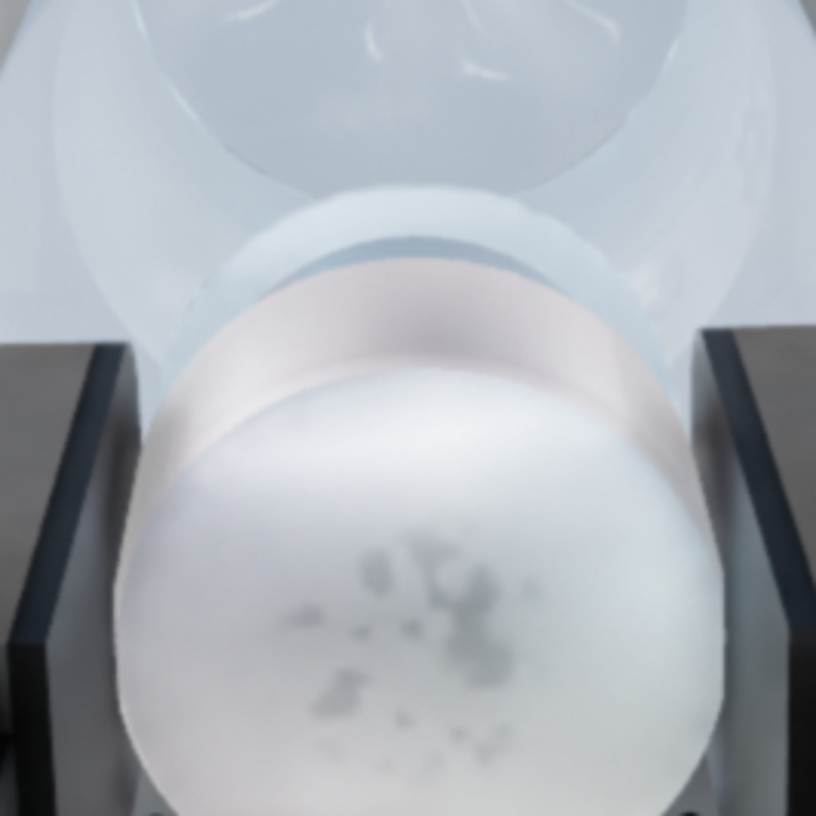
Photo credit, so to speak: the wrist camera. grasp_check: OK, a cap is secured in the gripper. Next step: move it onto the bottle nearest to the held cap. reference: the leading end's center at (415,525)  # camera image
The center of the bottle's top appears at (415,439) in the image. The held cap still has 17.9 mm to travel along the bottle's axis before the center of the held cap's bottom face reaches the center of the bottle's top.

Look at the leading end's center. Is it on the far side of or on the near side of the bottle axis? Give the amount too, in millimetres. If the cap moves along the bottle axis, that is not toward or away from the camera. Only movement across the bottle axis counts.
Near side, 2.8 mm
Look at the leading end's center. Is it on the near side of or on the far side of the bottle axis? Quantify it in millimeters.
Near side, 2.8 mm
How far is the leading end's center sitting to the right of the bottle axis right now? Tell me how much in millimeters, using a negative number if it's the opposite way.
0.0
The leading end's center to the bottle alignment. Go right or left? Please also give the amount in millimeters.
0.0 mm
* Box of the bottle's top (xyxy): [149, 186, 683, 678]
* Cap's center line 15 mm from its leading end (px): (420,656)
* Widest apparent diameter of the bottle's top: 535 px
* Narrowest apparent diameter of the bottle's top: 489 px
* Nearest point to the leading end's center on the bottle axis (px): (417,574)
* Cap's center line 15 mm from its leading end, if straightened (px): (416,658)
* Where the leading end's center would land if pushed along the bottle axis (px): (414,394)
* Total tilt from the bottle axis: 1°
